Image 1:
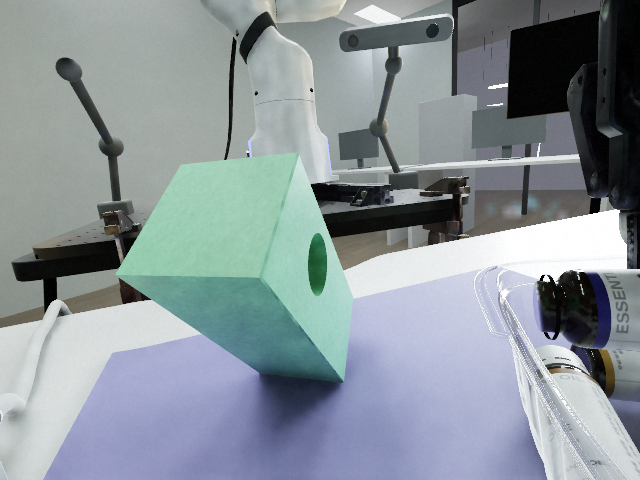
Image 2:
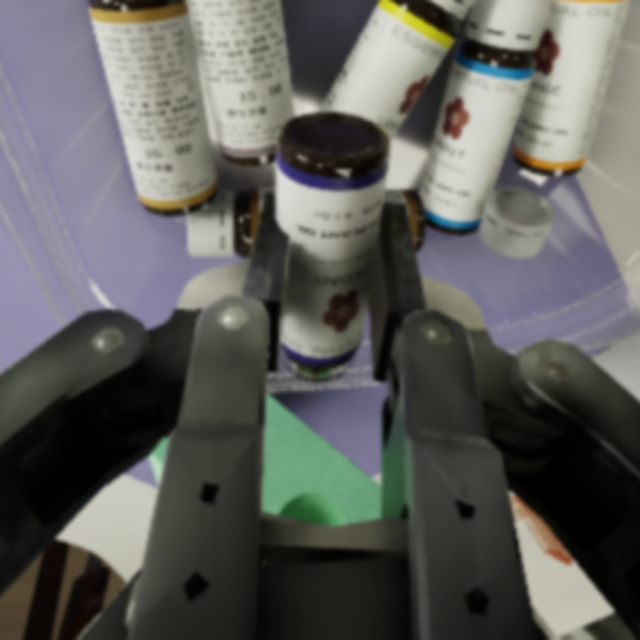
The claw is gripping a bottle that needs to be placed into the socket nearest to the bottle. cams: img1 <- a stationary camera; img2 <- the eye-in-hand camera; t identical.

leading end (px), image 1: [539, 306]
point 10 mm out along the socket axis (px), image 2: [309, 516]
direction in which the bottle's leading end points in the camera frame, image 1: [-0.93, 0.03, 0.36]

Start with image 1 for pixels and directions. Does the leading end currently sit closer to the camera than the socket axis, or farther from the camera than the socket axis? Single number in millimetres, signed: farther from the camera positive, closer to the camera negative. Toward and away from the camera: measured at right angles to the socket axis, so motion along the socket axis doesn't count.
-1
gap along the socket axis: 75 mm
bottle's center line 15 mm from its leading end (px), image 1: [596, 308]
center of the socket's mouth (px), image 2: [310, 530]
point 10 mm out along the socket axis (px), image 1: [342, 264]

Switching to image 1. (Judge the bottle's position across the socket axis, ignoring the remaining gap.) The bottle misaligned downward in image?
Yes

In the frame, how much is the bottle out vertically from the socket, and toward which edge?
13 mm, toward the bottom edge
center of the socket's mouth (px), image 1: [318, 264]
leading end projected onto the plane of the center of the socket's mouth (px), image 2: [320, 492]
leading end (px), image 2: [317, 355]
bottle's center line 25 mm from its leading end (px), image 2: [322, 291]

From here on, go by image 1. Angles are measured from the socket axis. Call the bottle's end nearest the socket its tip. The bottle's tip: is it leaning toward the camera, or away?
away

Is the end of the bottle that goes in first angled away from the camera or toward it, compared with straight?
away
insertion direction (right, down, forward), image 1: [-0.95, 0.02, 0.30]
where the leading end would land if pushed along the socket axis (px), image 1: [317, 297]
